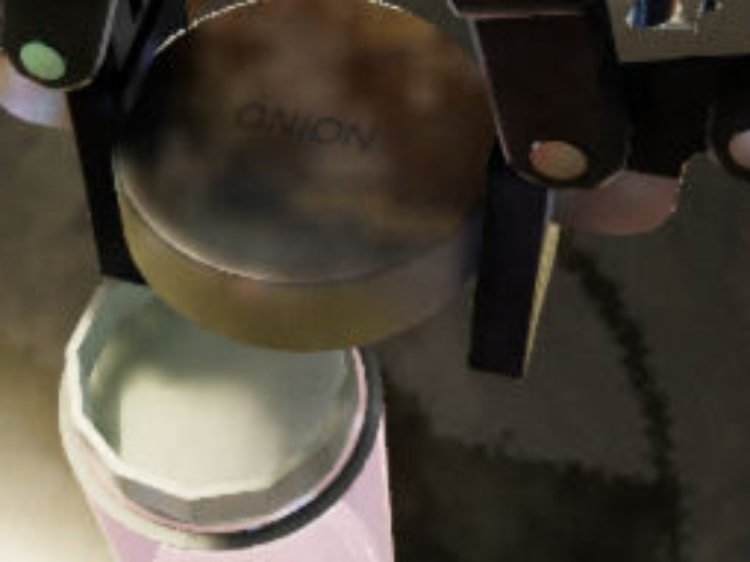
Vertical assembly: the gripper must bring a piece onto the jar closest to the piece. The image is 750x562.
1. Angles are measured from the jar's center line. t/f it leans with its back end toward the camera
false
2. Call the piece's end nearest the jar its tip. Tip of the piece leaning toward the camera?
Yes
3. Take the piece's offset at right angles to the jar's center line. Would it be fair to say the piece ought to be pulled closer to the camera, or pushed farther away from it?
pulled
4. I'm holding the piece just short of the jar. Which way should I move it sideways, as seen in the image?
Left.
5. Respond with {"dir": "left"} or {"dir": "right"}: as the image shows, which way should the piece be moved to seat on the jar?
{"dir": "left"}
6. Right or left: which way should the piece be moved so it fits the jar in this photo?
left
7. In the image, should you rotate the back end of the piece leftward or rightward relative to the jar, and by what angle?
Leftward, 3°
